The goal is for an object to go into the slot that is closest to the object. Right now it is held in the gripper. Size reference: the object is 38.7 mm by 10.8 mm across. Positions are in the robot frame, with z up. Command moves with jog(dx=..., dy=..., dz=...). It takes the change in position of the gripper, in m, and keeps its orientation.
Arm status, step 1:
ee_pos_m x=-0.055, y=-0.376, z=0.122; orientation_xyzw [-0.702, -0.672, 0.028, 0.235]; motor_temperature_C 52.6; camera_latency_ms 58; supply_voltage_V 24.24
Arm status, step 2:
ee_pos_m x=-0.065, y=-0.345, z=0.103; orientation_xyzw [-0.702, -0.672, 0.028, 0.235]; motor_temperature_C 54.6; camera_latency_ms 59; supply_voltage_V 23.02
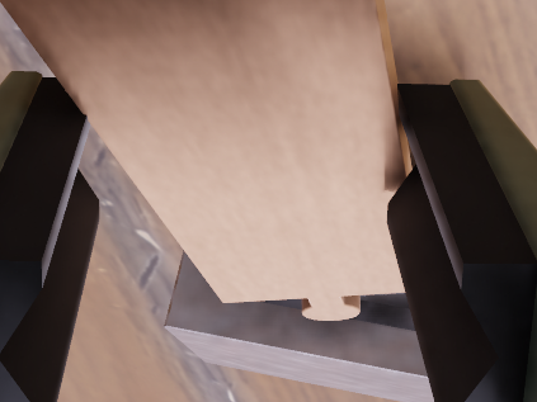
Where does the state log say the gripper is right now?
x=-0.065, y=-0.345, z=0.103
